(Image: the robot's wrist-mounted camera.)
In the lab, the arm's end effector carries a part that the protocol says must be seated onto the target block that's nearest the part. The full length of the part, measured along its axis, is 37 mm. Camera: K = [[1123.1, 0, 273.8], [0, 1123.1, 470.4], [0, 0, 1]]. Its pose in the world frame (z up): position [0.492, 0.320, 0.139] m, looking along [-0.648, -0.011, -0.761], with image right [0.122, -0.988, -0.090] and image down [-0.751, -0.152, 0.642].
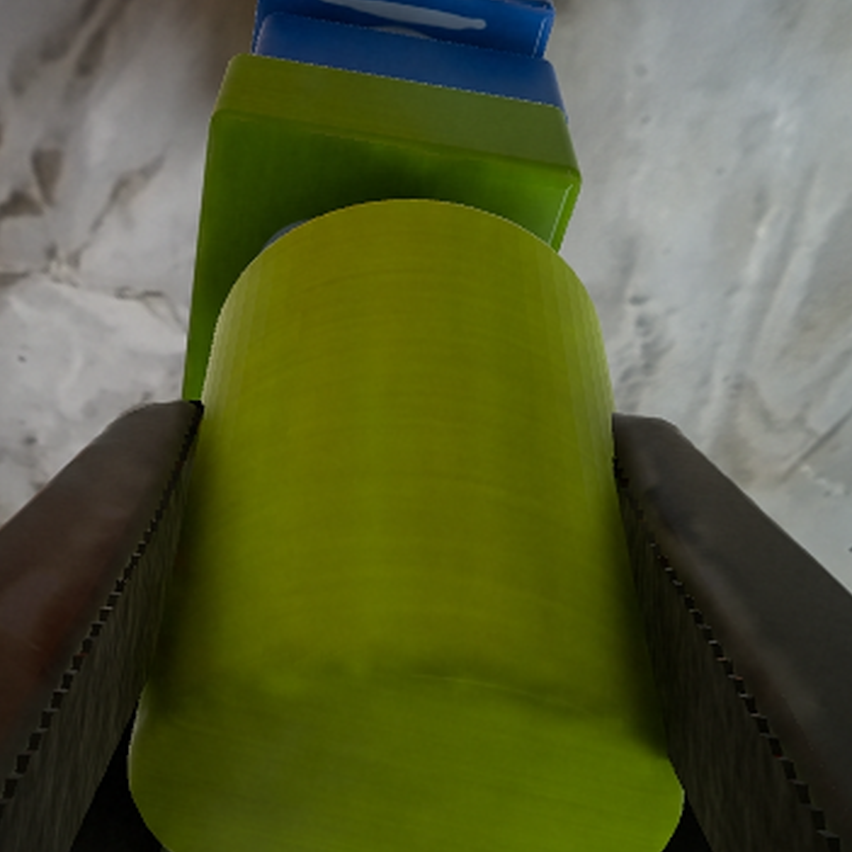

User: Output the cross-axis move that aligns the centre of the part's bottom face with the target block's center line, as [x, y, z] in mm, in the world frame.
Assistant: [-2.2, 3.0, 0.0]

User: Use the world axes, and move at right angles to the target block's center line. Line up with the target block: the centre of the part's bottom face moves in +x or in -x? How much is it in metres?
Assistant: 0.002 m -x

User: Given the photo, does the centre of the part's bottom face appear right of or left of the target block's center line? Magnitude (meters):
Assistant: 0.003 m right

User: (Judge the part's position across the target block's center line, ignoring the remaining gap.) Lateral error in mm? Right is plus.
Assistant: 3 mm

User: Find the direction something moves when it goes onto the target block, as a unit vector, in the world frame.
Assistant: [0.00, 0.00, -1.00]

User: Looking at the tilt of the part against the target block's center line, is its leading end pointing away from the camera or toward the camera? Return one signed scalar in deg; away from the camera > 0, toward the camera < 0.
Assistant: -5

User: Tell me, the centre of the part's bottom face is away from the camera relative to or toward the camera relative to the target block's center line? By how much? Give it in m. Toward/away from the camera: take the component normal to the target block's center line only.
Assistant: 0.002 m toward

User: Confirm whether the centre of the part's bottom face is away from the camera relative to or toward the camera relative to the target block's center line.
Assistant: Toward

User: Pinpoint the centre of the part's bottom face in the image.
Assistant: (404, 358)

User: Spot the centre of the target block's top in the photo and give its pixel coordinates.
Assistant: (363, 308)

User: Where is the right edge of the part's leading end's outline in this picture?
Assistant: (598, 363)

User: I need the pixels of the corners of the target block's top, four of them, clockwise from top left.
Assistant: (208, 114), (586, 173), (490, 466), (181, 418)

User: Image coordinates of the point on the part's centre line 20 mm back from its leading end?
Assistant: (401, 563)

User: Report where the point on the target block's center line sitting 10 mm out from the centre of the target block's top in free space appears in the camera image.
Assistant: (360, 378)

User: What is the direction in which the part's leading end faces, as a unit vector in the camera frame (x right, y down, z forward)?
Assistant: [0.09, -0.71, 0.70]

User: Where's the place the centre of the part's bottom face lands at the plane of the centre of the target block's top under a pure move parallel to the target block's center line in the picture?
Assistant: (404, 290)
